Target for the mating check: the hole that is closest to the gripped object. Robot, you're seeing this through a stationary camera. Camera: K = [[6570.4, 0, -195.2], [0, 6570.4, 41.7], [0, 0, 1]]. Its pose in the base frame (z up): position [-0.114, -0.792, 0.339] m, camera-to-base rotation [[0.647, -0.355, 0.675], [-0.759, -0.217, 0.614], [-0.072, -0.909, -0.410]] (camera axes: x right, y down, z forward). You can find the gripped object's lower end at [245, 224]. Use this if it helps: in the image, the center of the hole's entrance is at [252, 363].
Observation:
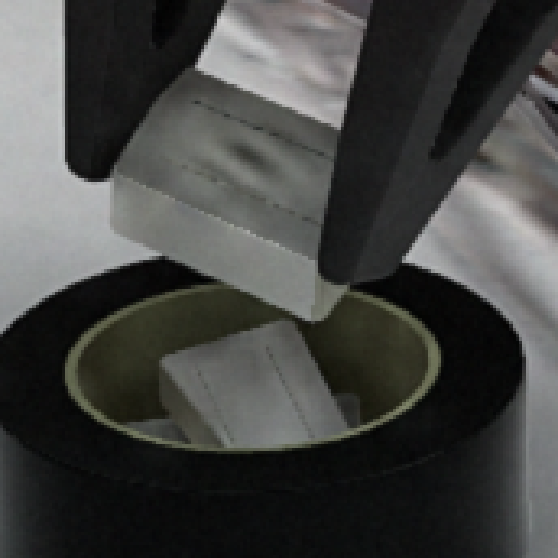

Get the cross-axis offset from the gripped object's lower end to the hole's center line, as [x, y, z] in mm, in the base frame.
[0.4, 0.3, 0.0]
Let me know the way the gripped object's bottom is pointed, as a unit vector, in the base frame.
[0.12, 0.23, -0.96]
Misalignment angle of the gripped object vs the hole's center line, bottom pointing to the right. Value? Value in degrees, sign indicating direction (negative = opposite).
-6
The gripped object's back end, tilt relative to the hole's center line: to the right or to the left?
right
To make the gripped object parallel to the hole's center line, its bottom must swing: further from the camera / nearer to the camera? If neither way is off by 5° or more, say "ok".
nearer
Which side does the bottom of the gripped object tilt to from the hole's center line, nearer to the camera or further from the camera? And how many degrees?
14° further
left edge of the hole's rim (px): [74, 371]
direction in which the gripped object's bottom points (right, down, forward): [-0.03, 0.78, 0.62]
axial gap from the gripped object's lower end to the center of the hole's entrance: 16.6 mm
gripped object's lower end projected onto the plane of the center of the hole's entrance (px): [252, 365]
